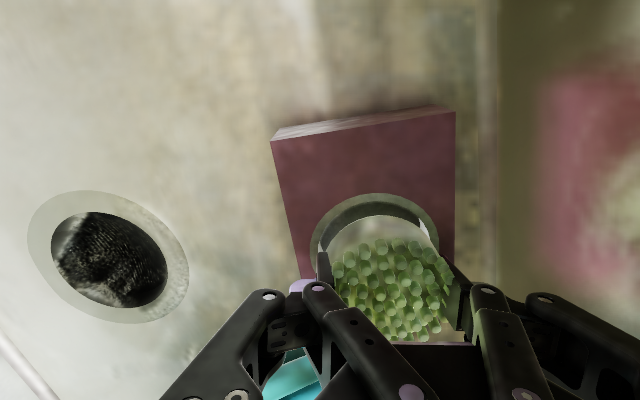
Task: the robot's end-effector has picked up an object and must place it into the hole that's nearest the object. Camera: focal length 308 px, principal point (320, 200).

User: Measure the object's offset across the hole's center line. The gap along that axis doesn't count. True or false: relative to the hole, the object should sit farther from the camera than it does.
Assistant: False
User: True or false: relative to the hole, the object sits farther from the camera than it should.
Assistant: True
